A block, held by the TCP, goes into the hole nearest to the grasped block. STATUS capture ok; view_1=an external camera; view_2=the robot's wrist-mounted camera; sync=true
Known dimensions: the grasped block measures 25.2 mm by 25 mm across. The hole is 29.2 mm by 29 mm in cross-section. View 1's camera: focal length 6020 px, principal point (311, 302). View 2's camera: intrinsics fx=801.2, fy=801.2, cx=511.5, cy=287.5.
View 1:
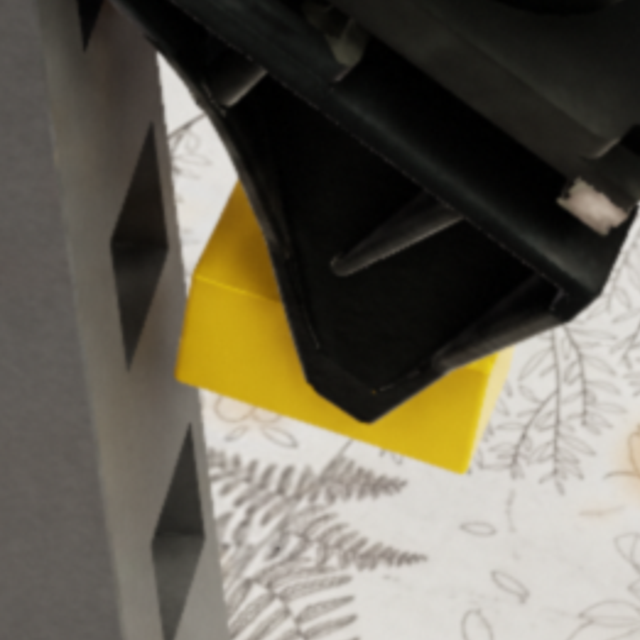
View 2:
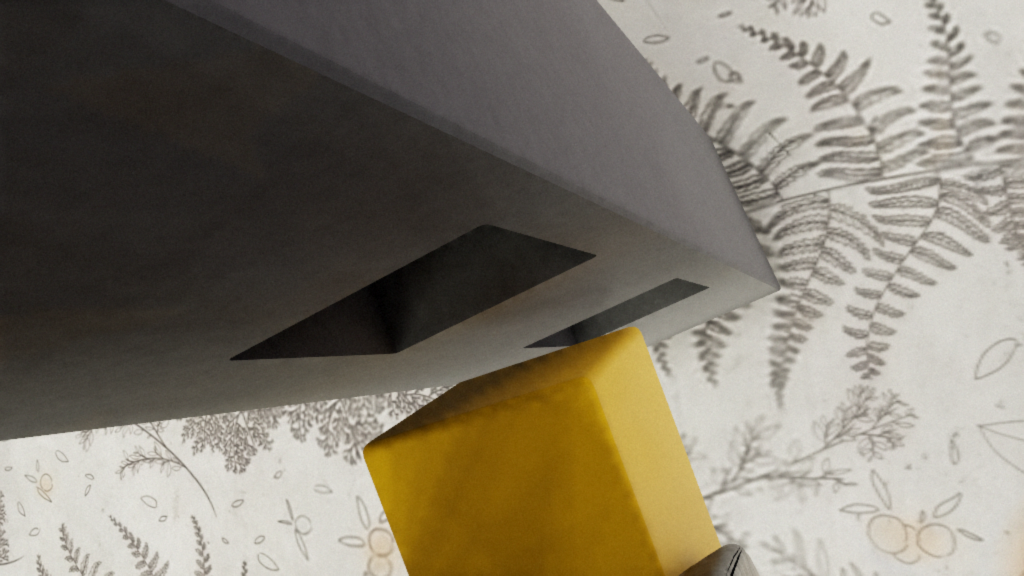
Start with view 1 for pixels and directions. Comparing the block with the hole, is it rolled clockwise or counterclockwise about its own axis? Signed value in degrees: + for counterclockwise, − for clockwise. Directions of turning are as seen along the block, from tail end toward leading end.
-0.6
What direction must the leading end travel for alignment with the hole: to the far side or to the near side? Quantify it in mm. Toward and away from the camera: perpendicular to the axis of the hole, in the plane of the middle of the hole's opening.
near side, 6.6 mm
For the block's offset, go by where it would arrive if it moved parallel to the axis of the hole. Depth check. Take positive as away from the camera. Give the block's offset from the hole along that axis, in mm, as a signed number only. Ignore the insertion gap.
+6.6
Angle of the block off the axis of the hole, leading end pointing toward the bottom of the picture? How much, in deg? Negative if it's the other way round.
-12.6
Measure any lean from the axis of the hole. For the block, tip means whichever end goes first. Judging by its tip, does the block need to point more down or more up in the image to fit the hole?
down
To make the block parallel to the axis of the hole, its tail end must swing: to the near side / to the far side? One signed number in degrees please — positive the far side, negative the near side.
-4.8
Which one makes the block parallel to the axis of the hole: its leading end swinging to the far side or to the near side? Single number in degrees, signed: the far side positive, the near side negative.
+4.8
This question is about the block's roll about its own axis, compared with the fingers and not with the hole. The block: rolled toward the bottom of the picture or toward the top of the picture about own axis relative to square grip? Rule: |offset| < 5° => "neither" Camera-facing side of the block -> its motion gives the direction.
neither
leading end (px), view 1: (205, 275)
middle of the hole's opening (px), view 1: (140, 246)
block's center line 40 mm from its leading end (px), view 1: (442, 353)
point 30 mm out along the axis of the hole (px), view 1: (323, 264)
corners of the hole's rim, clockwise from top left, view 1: (152, 118), (169, 249), (127, 374), (109, 242)
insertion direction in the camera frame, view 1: [-0.97, -0.10, 0.20]
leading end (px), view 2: (509, 379)
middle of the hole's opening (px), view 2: (430, 302)
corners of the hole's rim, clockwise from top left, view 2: (225, 360), (484, 223), (598, 255), (396, 353)
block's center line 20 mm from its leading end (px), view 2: (575, 552)
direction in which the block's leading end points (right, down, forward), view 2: [-0.35, -0.94, -0.02]
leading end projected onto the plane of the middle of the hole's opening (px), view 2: (478, 297)
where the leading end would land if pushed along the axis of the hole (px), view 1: (147, 269)
